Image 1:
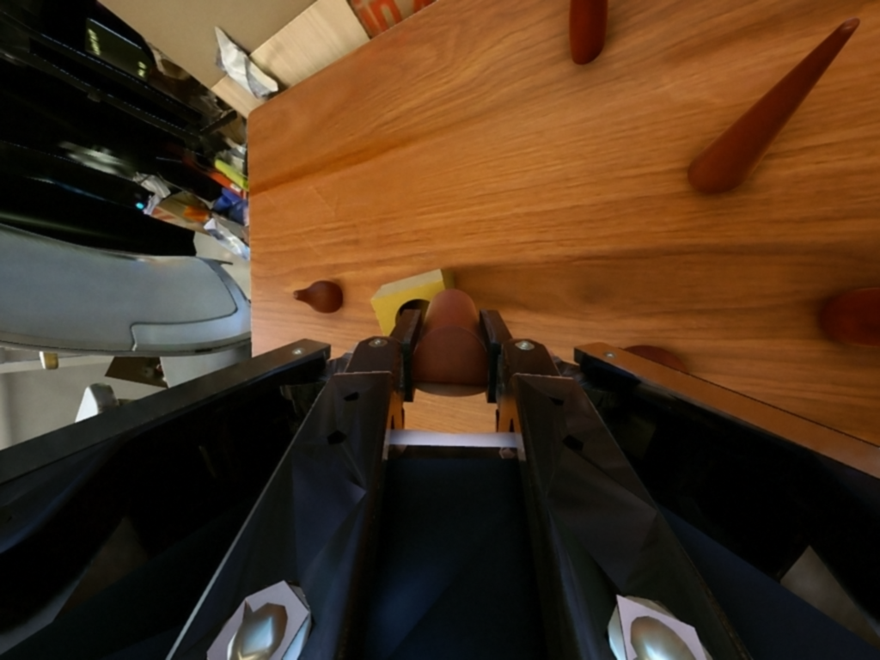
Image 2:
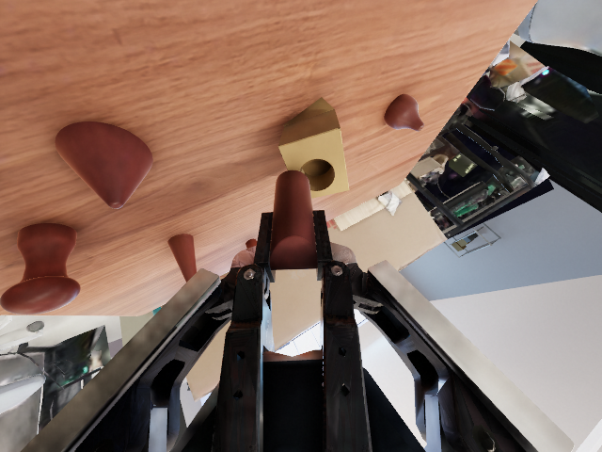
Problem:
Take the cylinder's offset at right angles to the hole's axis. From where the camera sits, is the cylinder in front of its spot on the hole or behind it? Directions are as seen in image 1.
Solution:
in front

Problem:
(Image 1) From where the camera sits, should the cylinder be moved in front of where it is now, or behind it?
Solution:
behind

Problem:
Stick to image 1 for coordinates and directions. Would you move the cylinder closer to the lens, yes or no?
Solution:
No

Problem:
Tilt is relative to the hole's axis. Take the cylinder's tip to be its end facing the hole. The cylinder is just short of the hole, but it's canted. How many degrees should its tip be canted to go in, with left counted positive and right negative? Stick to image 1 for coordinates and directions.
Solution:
+5°

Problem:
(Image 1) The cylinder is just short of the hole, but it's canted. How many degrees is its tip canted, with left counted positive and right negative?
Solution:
-5°

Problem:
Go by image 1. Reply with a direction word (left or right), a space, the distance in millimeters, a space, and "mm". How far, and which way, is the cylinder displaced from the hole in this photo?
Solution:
right 19 mm

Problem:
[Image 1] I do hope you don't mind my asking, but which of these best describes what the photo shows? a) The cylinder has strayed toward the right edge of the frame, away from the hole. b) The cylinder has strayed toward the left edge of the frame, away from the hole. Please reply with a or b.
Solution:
a

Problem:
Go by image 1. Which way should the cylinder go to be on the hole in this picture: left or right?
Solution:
left
